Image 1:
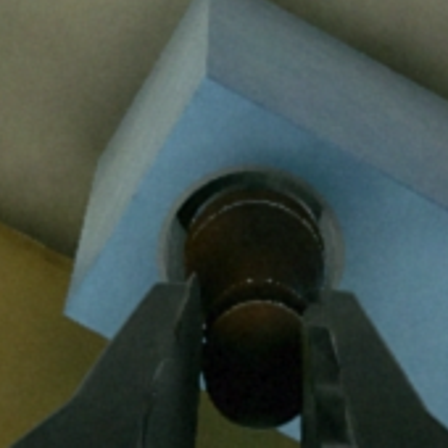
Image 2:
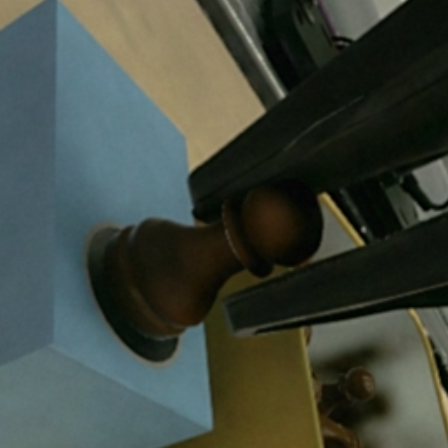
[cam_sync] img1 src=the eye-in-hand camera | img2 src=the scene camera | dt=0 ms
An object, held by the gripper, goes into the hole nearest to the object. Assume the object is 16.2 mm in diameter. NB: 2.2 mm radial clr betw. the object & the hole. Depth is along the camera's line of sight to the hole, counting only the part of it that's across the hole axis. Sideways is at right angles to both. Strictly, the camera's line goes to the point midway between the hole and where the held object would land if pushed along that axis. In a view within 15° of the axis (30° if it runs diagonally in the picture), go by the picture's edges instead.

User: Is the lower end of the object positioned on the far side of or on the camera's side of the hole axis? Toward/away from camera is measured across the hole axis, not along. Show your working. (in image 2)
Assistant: Image 2: leading end at (137,289), hole at (137,295)
Image 1: leading end at (253,242), hole at (250,254)
Let g be the gap along the axis, d the offset away from image 2's camera, and s the offset downward in image 2
s ≈ -0.7 mm
In image 2 it looks 0.3 mm out along the axis: 0.87 g + 0.5 d = 0.3
In image 1 it looks -1.3 mm out along the axis: 0.48 g + 0.87 d + 0.14 s = -1.3
Solving: g = 1.7 mm, d = -2.3 mm
Final answer: camera's side

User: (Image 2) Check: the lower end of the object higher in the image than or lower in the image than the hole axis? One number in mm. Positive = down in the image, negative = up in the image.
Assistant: -0.7
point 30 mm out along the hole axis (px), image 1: (255,418)
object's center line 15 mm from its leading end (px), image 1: (257,315)
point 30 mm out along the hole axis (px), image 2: (324,211)
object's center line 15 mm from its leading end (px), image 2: (227,247)
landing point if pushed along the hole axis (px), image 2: (127,293)
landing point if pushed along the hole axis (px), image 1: (253,235)

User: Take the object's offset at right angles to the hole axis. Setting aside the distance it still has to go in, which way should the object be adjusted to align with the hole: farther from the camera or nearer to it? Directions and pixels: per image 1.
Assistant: Farther
